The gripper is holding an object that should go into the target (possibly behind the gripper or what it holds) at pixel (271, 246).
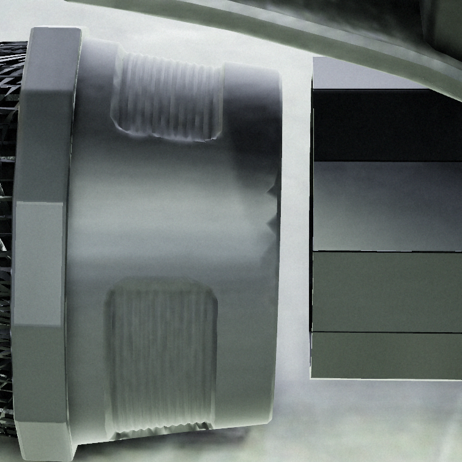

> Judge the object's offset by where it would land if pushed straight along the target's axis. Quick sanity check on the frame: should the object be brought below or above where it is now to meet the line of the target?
Below

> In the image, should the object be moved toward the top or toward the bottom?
Bottom

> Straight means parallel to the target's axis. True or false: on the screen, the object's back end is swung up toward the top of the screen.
True

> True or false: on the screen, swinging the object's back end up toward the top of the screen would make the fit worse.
True

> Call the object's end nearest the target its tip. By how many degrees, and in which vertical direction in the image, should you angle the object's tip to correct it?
2° up
